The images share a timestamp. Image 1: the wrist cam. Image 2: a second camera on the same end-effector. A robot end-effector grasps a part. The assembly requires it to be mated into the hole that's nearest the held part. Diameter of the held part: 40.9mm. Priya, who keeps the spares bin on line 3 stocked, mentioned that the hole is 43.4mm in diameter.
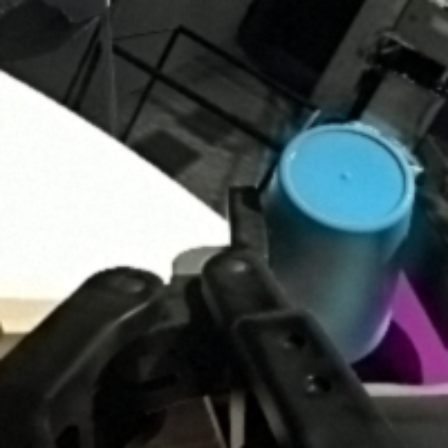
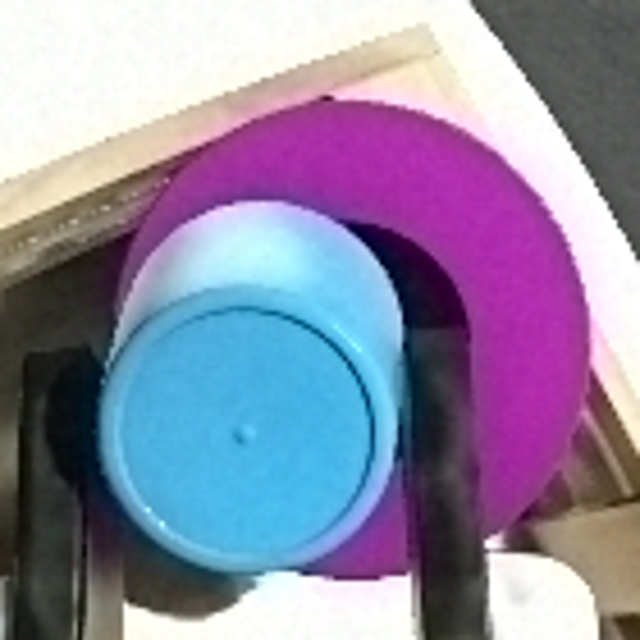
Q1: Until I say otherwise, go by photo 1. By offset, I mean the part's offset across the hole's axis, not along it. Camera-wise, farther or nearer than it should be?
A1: Farther

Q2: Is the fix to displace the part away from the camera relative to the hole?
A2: No

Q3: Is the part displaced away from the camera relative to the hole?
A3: Yes

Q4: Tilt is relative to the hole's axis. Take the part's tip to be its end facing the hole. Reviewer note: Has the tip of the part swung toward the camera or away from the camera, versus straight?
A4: The tip has swung 3° away from the camera.

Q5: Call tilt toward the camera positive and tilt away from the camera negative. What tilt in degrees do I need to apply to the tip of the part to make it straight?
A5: +3°

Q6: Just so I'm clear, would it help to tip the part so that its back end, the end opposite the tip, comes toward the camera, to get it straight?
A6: No

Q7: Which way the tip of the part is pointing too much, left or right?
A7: It points too much to the left.

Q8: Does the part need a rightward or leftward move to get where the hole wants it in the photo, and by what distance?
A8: Rightward, 8 mm
